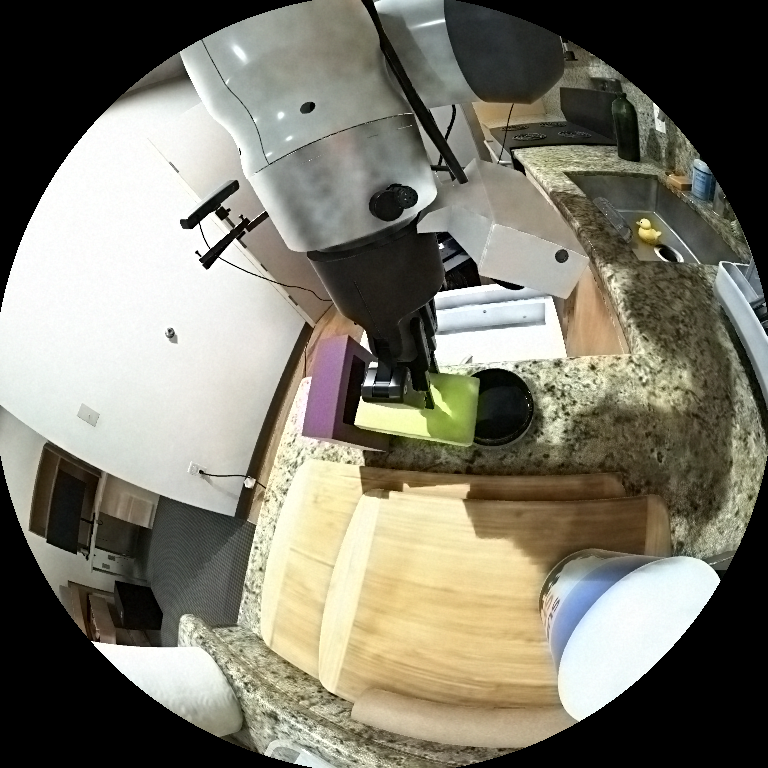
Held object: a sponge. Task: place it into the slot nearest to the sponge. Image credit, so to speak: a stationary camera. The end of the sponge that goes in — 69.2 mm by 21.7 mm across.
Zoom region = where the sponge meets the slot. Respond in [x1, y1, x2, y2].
[310, 280, 500, 470]
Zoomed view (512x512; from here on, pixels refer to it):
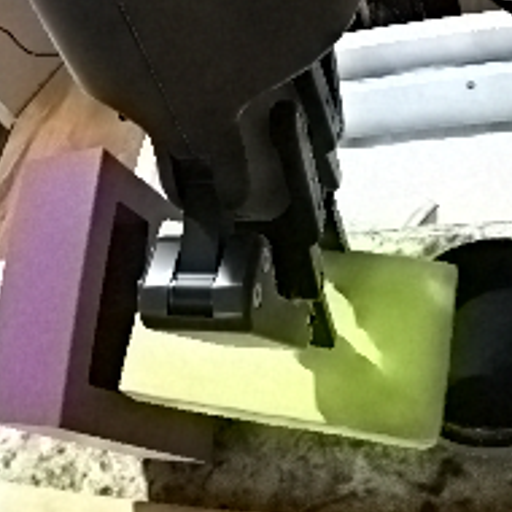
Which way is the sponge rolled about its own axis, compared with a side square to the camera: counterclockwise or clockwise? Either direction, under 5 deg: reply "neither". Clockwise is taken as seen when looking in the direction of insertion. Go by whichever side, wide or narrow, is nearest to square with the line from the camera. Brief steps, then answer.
Across its leading end, its midline runs from (122, 394) to (164, 231)
Square to the camera, that would run from (129, 396) to (159, 224)
So it's rolled about 16° clockwise
=> clockwise
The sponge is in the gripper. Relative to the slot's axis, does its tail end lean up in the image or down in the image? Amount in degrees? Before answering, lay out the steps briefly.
Leading end at (144, 310)
50 mm back along its center line: (272, 332)
If it were straight, that would be at (264, 305)
The difference has a component of 28.2 px down in the image
At about 2.77 px/mm, that's 28.2 / 2.77 = 10.2 mm
Its tail end leans asin(10.2 / 50) = 12° that way, so its leading end points up in the image
=> down, 12 deg
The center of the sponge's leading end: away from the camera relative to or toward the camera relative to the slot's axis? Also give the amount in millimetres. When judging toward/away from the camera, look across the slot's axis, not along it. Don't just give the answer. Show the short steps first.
Leading end at (144, 310), slot at (120, 298)
Gap along the axis ≈ 11.3 mm
Pushed straight in, it lands at (119, 311)
Its miss has a component of 1.8 px toward the camera
Scale that way ≈ 1.44 px/mm
Offset = 1.8 / 1.44 = 1.2 mm
=> toward, 1.2 mm
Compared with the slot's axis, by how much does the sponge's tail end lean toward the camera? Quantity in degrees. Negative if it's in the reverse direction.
-17
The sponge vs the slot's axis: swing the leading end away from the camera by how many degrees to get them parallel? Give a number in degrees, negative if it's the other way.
17
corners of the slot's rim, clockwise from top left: (115, 197), (150, 223), (127, 397), (87, 384)
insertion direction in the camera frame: [-0.88, 0.05, 0.47]
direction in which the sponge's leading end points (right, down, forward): [-0.97, -0.16, 0.20]
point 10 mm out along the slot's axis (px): (142, 297)
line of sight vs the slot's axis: 56 deg
